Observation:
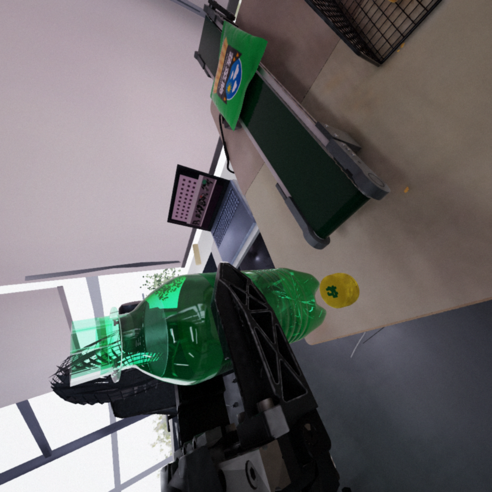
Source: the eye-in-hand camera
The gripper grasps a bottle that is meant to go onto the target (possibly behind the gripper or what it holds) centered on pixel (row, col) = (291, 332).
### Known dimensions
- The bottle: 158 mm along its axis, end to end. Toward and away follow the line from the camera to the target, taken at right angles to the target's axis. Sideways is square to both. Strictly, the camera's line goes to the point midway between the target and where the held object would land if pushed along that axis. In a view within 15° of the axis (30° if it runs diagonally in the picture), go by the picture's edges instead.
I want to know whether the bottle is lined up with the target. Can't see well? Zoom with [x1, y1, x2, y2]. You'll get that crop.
[260, 230, 390, 360]
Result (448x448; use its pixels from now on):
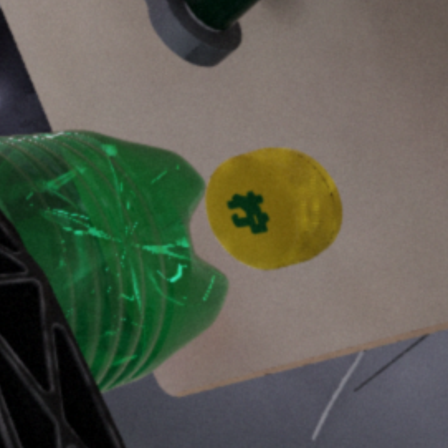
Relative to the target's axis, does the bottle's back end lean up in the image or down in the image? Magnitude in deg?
up, 1.3°
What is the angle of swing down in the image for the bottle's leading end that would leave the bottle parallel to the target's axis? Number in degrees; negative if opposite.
-1.3
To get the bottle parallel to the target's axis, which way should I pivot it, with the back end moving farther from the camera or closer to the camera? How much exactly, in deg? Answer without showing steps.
farther, 9.1°
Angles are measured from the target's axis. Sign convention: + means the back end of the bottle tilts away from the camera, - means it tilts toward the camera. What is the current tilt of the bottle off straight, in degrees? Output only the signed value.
-9.1
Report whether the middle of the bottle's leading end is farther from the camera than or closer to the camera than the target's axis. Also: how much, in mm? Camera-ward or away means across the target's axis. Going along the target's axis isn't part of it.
farther, 18.0 mm
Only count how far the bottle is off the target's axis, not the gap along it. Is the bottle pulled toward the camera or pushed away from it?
pushed
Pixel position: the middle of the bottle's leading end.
(139,239)
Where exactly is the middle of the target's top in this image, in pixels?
(248,213)
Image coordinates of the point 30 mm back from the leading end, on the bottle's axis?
(61,258)
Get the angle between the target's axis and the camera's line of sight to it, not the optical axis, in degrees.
38.4°
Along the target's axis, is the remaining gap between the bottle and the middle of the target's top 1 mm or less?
no
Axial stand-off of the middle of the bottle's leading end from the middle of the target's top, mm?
21.7 mm
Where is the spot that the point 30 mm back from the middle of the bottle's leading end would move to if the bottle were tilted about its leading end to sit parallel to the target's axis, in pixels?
(49,264)
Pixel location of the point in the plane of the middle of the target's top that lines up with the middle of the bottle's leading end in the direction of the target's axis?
(195,224)
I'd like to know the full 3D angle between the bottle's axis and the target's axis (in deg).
9.2°
